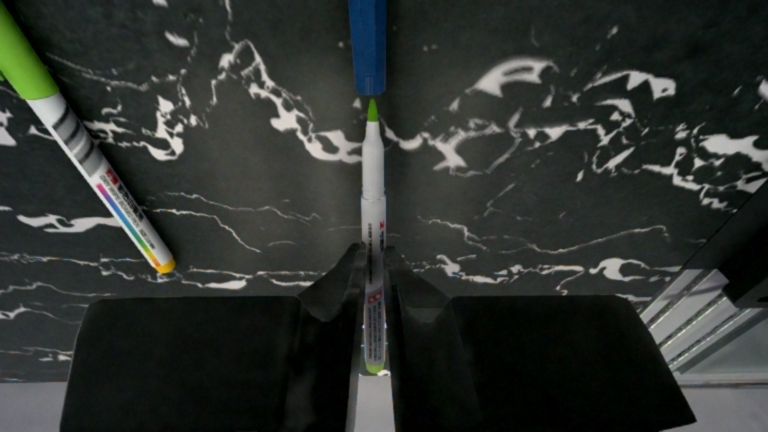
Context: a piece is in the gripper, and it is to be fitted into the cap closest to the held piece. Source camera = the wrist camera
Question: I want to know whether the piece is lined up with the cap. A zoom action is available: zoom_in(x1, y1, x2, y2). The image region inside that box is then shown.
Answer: zoom_in(300, 60, 410, 170)
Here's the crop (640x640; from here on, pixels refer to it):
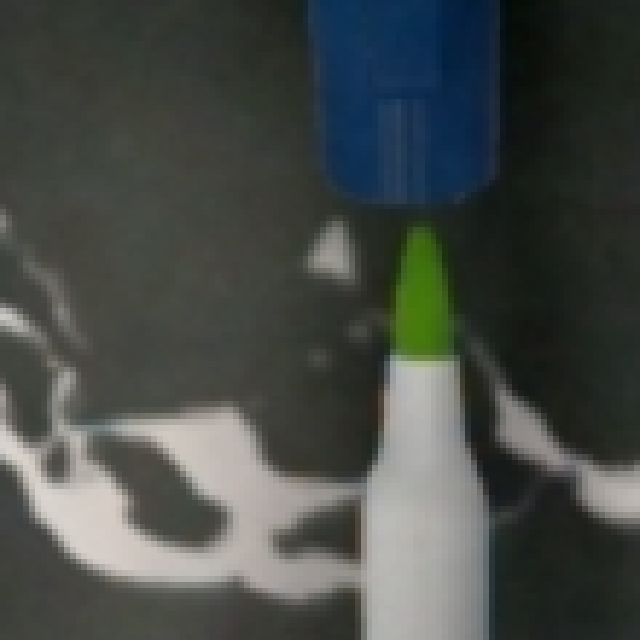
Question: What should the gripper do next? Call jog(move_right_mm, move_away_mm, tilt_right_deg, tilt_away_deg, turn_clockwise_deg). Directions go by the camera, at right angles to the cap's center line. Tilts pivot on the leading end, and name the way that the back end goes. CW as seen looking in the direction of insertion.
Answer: jog(-0.6, 6.3, 1, 16, 0)
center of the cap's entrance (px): [409, 170]
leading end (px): [421, 224]
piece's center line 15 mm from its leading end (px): [424, 472]
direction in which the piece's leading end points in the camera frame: [0.00, -0.89, -0.45]
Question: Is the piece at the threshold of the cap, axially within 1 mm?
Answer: yes
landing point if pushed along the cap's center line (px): [421, 212]
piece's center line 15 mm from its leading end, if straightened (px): [429, 447]
